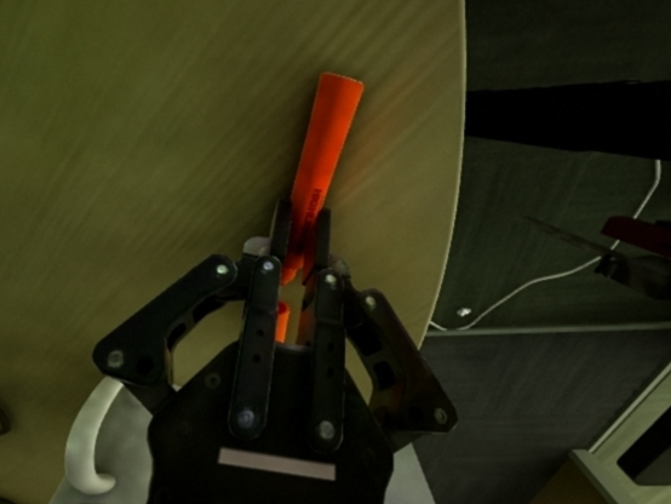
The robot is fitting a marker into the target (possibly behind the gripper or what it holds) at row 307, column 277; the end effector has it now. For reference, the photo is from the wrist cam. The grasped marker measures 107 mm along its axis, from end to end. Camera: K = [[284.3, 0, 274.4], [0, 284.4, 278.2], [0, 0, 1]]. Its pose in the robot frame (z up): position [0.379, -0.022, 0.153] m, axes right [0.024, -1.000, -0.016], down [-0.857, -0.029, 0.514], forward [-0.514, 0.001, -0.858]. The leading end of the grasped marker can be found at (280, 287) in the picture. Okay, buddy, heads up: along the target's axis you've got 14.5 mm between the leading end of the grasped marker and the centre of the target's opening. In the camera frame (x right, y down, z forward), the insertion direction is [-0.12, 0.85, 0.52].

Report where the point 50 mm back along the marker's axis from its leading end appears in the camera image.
(303, 209)
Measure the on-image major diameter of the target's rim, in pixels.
19 px
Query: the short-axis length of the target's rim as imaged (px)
12 px
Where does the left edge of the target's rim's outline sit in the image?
(267, 306)
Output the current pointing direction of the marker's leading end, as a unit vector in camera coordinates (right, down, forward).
[-0.23, 0.81, 0.53]
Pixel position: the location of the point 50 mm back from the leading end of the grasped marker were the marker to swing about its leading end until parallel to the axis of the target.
(292, 206)
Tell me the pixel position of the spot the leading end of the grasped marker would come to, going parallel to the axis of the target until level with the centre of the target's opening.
(277, 306)
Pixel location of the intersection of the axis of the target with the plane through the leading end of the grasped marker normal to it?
(279, 288)
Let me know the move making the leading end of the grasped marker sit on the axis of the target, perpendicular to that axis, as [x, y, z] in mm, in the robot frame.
[0.0, 0.5, 1.5]
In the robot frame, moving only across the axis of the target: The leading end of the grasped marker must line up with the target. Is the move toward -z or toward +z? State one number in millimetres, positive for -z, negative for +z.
-1.5
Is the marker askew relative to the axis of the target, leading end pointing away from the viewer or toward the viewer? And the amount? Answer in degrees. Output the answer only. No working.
away, 1°
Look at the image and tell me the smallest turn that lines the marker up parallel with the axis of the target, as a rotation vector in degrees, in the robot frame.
[0, 2, 7]
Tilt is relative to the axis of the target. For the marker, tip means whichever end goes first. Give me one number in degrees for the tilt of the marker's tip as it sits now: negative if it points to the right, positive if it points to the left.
+7°
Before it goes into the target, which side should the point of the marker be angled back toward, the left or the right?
It should be angled back toward the right.
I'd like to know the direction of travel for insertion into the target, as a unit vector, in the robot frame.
[-1.00, 0.09, -0.01]
